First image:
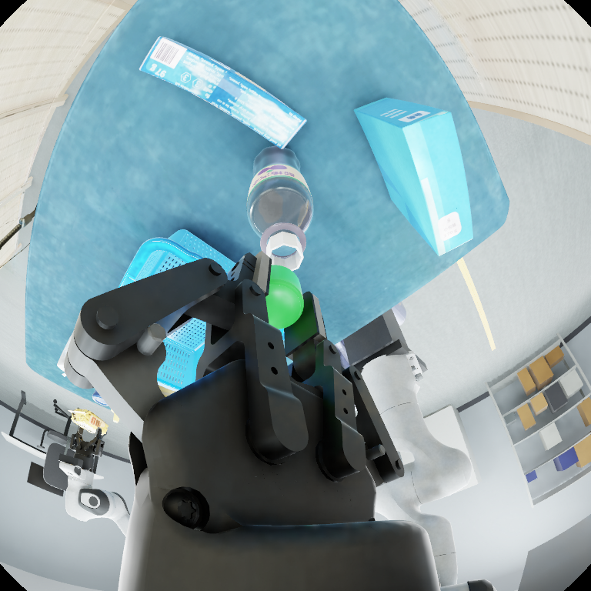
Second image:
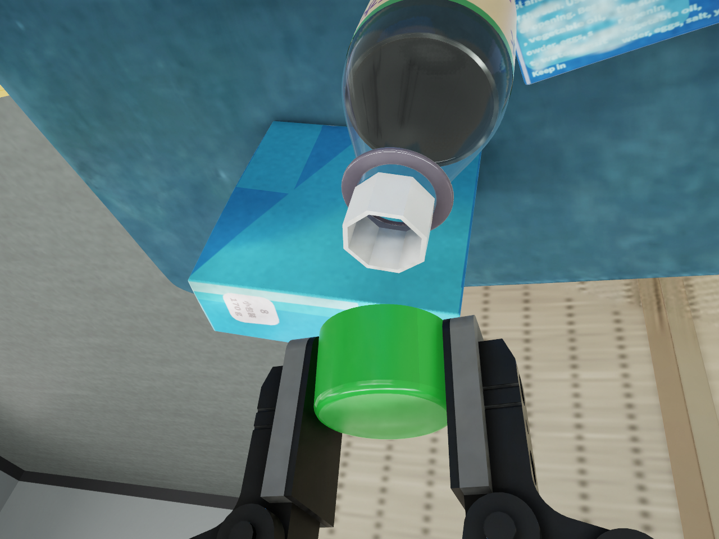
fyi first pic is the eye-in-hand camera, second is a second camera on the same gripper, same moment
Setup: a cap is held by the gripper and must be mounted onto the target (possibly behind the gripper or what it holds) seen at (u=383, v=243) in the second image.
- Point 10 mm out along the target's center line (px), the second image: (376, 270)
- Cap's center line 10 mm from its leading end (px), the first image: (274, 298)
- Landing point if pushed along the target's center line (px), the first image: (272, 255)
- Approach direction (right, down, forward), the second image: [0.22, -0.75, 0.63]
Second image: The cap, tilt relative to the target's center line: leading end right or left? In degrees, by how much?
11° left
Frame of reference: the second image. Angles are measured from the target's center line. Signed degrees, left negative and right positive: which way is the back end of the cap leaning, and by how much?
+11°
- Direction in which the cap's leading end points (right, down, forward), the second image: [0.03, -0.82, 0.57]
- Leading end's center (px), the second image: (385, 338)
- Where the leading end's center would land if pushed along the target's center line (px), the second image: (409, 232)
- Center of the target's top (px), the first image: (284, 259)
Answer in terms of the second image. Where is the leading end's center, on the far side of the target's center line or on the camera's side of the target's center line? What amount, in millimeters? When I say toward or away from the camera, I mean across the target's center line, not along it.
6.6 mm to the camera's side
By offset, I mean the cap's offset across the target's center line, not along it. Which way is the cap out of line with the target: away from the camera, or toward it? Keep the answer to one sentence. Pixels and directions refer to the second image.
It is out of line toward the camera.
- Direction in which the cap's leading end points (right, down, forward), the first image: [-0.08, -0.51, 0.86]
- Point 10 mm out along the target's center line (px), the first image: (285, 267)
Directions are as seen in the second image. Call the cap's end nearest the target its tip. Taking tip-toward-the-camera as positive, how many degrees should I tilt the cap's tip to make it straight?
-4 degrees
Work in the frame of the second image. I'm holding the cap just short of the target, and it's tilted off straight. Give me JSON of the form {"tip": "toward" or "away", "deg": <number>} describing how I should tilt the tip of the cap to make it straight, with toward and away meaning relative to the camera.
{"tip": "away", "deg": 4}
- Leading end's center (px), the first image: (273, 289)
